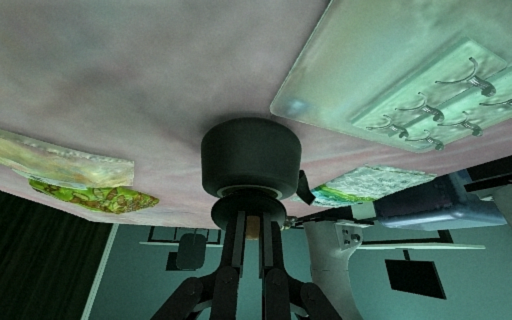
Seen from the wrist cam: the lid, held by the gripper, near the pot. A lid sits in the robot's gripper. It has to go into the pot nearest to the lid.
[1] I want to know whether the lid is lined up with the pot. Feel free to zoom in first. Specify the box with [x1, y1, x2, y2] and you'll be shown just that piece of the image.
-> [190, 170, 300, 280]
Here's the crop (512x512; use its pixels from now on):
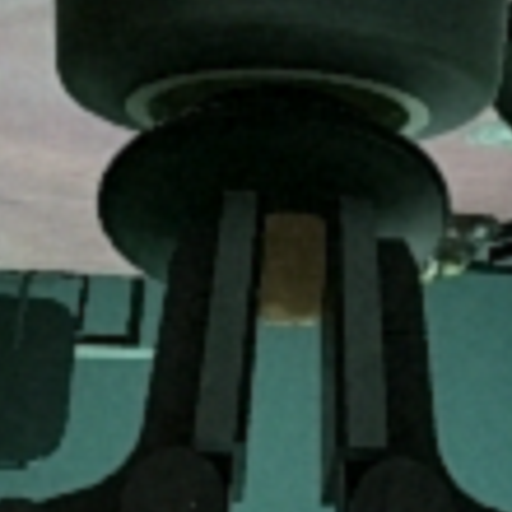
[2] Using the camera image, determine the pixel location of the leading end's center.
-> [276, 158]
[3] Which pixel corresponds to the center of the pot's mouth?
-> [277, 118]
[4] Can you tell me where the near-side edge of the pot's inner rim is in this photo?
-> [279, 76]
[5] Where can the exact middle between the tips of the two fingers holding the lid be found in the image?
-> [293, 266]
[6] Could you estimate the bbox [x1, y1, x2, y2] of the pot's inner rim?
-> [145, 76, 408, 149]
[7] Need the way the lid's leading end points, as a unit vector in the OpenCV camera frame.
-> [0.00, -0.66, 0.75]
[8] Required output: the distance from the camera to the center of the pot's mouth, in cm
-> 17.3 cm
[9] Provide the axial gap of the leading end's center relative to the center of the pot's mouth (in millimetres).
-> 9.4 mm
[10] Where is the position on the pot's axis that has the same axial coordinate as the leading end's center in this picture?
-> [275, 166]
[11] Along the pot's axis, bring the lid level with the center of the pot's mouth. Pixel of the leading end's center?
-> [278, 108]
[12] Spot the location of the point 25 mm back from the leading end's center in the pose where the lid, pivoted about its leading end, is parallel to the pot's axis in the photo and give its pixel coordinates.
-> [270, 306]
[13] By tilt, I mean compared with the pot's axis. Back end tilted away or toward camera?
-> toward
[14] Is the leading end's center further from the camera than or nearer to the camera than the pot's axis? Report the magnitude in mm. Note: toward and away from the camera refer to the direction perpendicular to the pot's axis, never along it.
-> Can't tell exactly from this view: probably between 17.0 mm nearer and 2.0 mm nearer. I'd look again from closer, or from another side.
